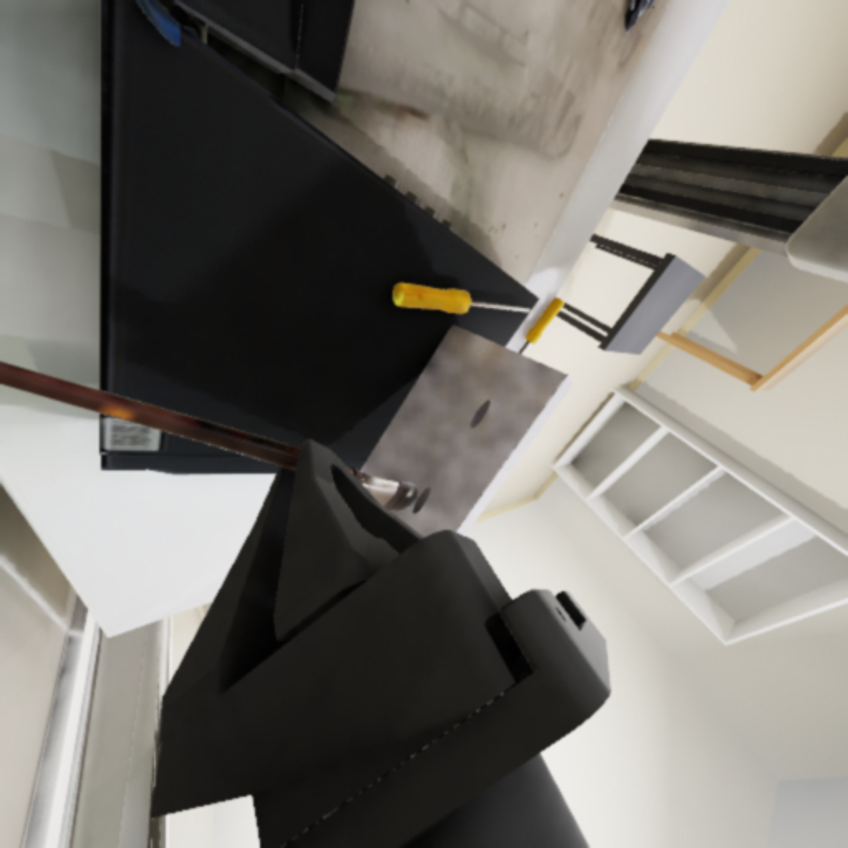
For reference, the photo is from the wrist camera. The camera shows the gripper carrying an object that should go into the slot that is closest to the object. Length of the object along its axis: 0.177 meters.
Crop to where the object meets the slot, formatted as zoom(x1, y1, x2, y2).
zoom(310, 410, 480, 580)
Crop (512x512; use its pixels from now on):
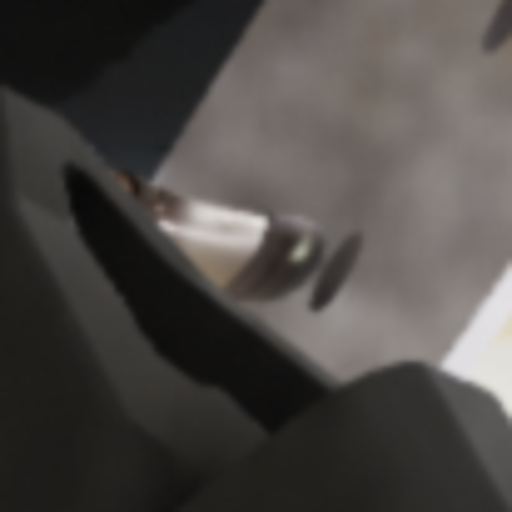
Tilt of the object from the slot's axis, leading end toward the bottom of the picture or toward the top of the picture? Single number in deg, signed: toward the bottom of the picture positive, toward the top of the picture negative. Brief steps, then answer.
Leading end at (313, 273)
50 mm back along its center line: (182, 229)
If it were straight, that would be at (141, 258)
The difference has a component of 32.1 px toward the top of the picture
At about 5.86 px/mm, that's 32.1 / 5.86 = 5.5 mm
Its rear end leans asin(5.5 / 50) = 6° that way, so its leading end points toward the bottom of the picture
=> +6
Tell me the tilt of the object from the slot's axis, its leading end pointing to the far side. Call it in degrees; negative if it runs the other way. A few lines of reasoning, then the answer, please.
If it were straight, the object would be seen about 38° from end-on
It's seen about 29° from end-on
Its rear end leans 38 - 29 = 9° to the near side, so its leading end points to the far side
=> +9
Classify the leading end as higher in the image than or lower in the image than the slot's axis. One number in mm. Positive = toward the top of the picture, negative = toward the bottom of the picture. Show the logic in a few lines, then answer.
Leading end at (313, 273), slot at (336, 272)
Gap along the axis ≈ 10.8 mm
Pushed straight in, it lands at (342, 276)
Its miss has a component of 2.8 px toward the bottom of the picture
Scale that way ≈ 4.5 px/mm
Offset = 2.8 / 4.5 = 0.6 mm
=> -0.6
